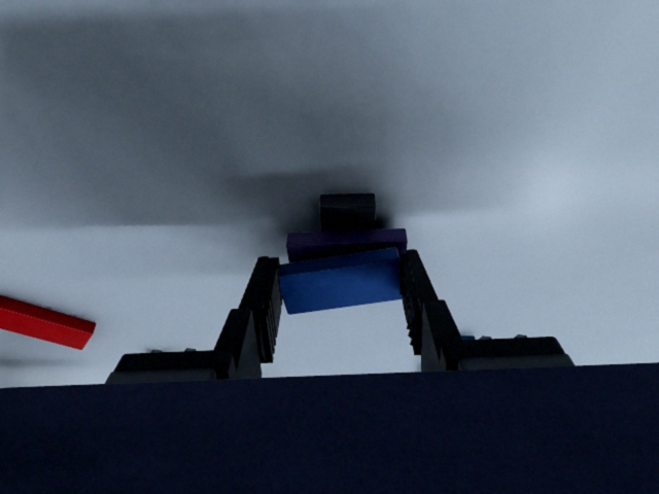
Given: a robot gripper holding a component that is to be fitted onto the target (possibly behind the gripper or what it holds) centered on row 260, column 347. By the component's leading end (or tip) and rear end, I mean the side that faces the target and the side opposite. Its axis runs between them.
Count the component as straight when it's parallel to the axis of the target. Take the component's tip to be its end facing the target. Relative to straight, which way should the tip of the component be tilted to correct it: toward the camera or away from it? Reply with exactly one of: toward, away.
toward
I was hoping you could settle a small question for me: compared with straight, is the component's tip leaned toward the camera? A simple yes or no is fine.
No
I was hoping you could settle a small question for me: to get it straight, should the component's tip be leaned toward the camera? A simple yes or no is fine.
Yes
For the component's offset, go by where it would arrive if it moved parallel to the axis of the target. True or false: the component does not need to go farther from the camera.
True
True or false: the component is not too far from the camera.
False
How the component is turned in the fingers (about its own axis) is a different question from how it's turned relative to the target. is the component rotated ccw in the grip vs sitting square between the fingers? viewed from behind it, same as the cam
yes
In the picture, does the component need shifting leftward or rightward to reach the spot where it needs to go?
It needs shifting rightward.
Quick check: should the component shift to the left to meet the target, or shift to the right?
It should shift to the right.
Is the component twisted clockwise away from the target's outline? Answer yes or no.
No
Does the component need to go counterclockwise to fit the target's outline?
No
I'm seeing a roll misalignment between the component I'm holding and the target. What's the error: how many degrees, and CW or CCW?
7.7° CCW
